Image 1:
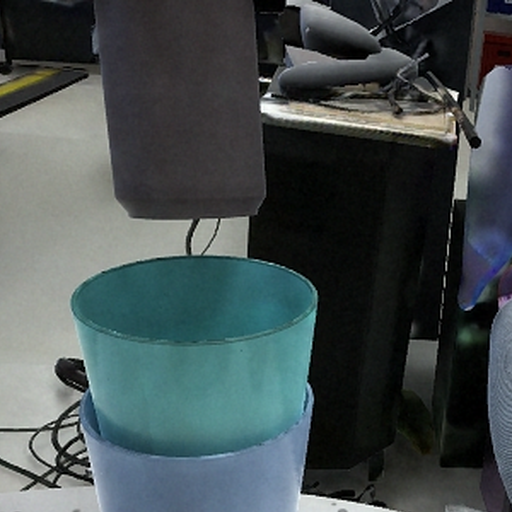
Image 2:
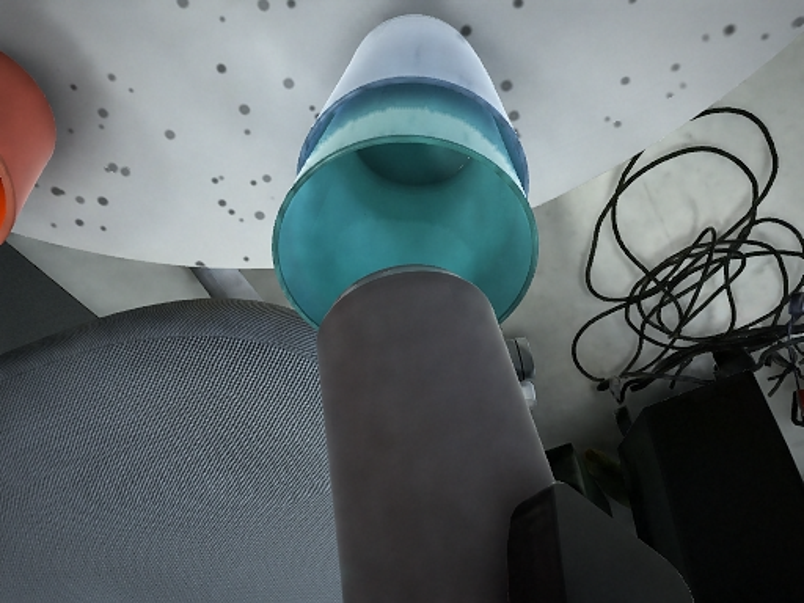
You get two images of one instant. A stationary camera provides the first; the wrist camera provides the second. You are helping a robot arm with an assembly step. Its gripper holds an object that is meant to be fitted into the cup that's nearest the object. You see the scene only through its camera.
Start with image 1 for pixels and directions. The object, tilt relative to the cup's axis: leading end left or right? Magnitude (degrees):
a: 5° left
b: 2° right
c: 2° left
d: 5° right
b

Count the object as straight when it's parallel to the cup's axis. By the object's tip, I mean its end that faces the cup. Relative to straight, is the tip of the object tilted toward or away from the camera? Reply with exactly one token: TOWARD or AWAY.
TOWARD

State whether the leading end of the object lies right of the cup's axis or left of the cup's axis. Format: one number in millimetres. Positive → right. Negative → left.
0

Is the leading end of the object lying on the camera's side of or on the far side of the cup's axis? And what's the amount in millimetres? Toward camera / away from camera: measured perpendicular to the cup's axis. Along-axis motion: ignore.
0 mm
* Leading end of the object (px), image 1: (194, 215)
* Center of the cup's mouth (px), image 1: (200, 294)
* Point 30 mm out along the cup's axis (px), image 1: (193, 150)
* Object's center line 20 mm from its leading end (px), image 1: (185, 109)
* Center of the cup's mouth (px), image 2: (405, 260)
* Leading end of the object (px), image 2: (402, 318)
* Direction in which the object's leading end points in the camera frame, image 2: [-0.17, -0.72, 0.67]
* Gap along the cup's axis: 17 mm
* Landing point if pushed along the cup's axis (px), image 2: (405, 258)
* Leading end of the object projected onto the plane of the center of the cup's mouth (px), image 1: (198, 295)
